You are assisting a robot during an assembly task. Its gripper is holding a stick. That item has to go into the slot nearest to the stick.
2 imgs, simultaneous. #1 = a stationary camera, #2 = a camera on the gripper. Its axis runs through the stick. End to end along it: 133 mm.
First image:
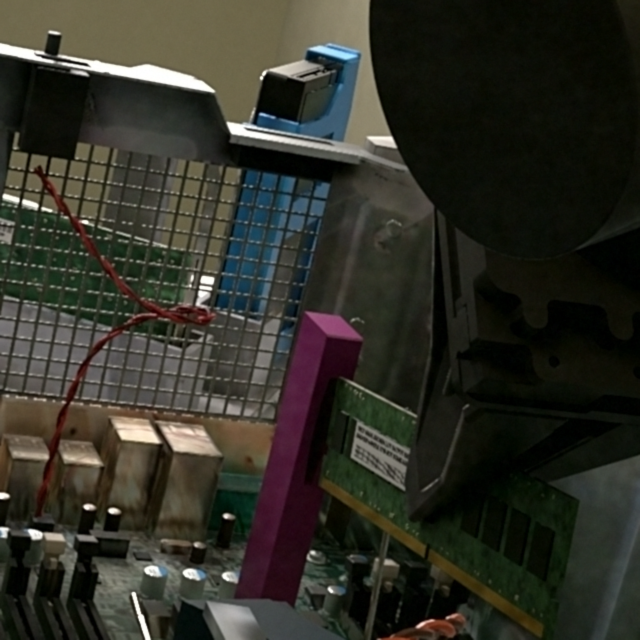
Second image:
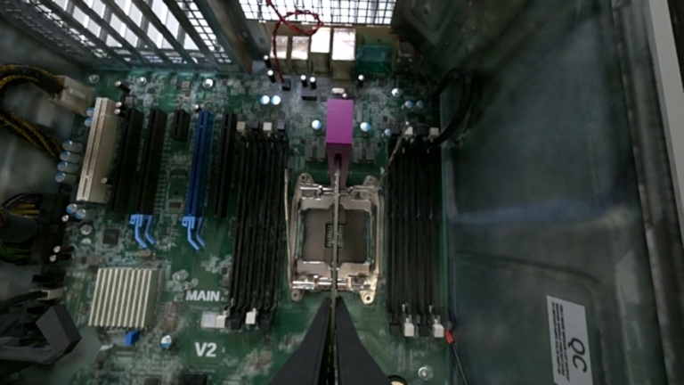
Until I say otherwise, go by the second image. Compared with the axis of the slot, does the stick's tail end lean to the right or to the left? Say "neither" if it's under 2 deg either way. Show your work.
Leading end at (337,172)
50 mm back along its center line: (334,273)
If it were straight, that would be at (333,272)
The difference has a component of 0.9 px to the right
At about 2.11 px/mm, that's 0.9 / 2.11 = 0.4 mm
Its tail end leans asin(0.4 / 50) = 0° that way
Final answer: neither
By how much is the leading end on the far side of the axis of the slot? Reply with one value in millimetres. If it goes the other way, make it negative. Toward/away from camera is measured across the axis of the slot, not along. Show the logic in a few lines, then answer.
The second image: leading end at (337,172), slot at (338,162)
The first image: leading end at (330,431), slot at (321,431)
Let g be the gap along the axis, d the offset away from the second image's camera, and s the offset to the right in the second image
s ≈ 0.0 mm
In the second image it looks 5.2 mm out along the axis: 0.96 g + 0.27 d = 5.2
In the first image it looks 2.1 mm across the axis (right is positive): -0.78 d + 0.63 s = 2.1
Solving: g = 6.2 mm, d = -2.7 mm
Final answer: -2.7
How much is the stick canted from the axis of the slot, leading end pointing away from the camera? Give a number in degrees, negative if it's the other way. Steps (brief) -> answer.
If it were straight, the stick would be seen about 77° from end-on
It's seen about 67° from end-on
Its tail end leans 77 - 67 = 10° nearer to the camera, so its leading end points further from the camera
Final answer: 10
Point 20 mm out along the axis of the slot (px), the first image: (344,459)
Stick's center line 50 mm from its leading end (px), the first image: (402,475)
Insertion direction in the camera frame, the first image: [-0.32, -0.32, 0.89]
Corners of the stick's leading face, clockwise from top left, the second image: (336,159), (339,159), (338,183), (336,183)
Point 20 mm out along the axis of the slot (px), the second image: (336,199)
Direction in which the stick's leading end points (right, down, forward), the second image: [0.02, -0.95, 0.32]
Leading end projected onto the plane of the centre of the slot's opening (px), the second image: (338,161)
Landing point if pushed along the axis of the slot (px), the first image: (323,423)
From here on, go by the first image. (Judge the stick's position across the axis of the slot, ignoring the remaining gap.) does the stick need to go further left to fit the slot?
yes
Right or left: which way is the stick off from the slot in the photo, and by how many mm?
Right, 0.7 mm
